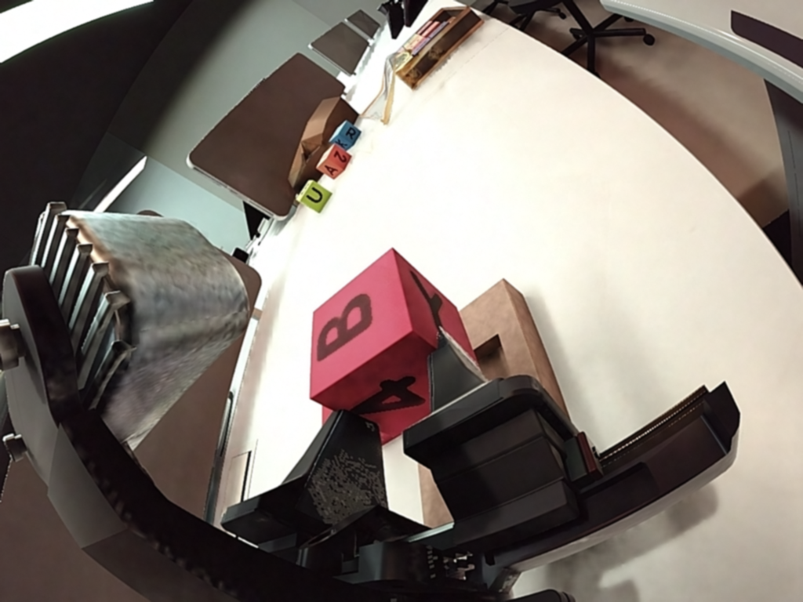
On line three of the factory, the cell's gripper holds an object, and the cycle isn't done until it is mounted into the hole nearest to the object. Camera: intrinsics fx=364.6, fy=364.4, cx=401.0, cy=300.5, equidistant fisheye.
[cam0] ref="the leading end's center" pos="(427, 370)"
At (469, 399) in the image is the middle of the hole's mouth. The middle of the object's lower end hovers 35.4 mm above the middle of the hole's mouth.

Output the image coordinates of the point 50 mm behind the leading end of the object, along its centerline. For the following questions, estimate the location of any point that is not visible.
(351, 318)
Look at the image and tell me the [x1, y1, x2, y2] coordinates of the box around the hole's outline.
[426, 333, 524, 463]
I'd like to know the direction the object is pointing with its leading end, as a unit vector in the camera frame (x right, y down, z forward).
[0.64, 0.52, 0.57]
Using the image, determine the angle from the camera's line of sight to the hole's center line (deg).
42.6°
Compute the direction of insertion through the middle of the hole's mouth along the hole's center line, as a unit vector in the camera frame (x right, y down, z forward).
[0.74, 0.44, 0.51]
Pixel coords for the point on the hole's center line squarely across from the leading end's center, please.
(422, 379)
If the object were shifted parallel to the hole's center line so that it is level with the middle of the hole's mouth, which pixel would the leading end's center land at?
(472, 391)
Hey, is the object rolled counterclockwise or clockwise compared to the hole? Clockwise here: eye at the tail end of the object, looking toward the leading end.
counterclockwise
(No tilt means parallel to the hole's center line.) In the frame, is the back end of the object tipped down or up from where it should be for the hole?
up
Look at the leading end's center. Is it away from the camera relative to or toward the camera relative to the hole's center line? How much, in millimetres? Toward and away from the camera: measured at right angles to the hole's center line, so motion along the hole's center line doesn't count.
toward, 0.1 mm
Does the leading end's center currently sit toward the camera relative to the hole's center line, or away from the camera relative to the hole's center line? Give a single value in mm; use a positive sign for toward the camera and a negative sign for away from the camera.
+0.1
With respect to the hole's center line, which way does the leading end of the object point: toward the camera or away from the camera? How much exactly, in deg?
away, 5.3°
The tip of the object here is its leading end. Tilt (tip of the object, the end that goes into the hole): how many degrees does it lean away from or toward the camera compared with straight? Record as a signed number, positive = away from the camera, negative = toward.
5.3°
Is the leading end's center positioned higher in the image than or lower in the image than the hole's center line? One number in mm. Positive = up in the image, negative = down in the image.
+4.6
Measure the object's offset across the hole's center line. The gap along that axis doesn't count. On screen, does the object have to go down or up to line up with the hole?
Down
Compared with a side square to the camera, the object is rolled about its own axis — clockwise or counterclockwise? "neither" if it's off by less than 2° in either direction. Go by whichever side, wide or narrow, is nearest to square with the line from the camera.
clockwise
